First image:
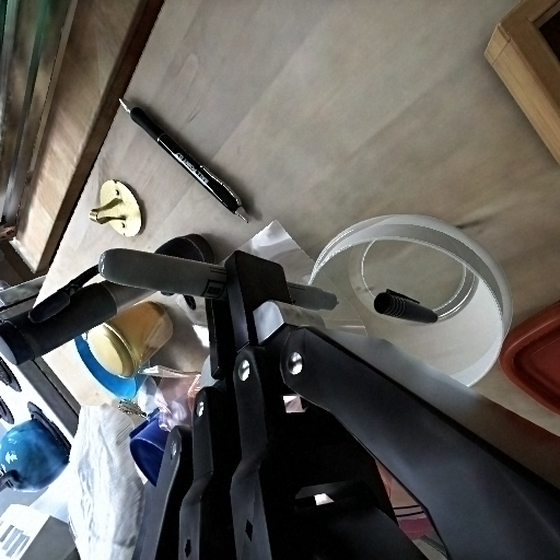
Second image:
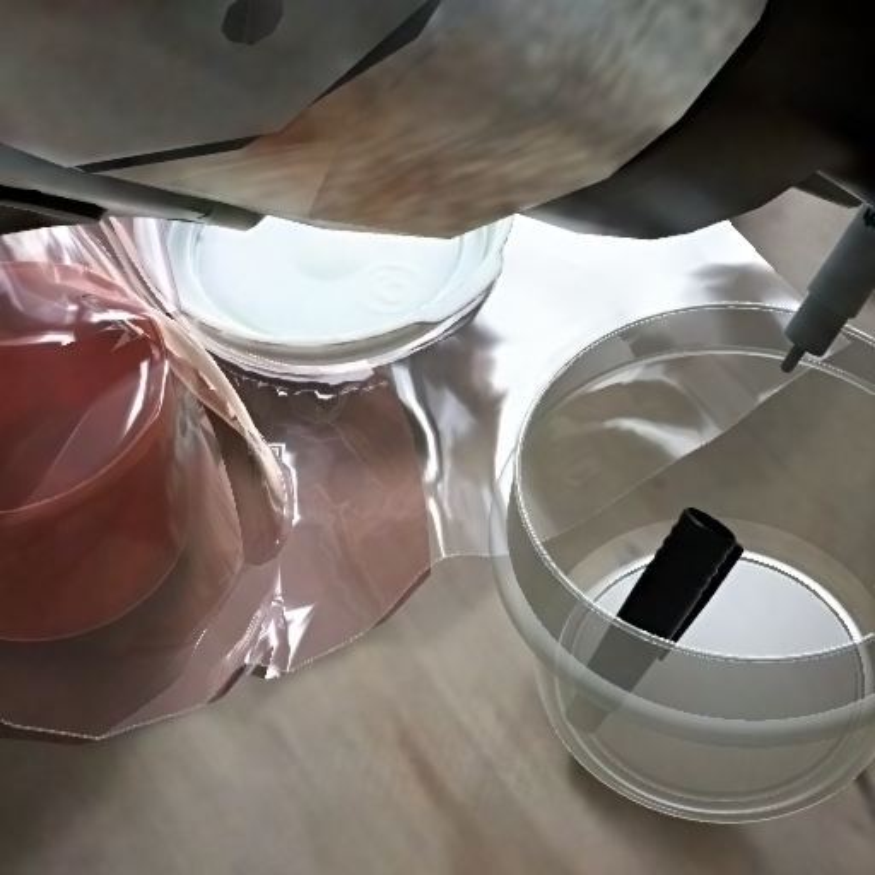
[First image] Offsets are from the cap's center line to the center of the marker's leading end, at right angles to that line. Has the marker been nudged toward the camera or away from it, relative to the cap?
Toward it

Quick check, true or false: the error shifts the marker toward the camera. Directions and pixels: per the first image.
True

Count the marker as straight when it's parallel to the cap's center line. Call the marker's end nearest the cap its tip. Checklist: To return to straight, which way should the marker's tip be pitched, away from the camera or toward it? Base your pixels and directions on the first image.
The tip should be pitched 10° toward the camera.

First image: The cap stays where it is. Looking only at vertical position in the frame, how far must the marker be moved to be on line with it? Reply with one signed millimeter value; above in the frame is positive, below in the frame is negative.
+6.2 mm

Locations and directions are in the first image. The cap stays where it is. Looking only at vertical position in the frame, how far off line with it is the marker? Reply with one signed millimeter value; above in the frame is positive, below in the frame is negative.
-6.2 mm

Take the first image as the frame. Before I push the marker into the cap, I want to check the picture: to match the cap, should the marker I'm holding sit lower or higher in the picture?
higher

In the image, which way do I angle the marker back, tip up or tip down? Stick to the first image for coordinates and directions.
Tip down
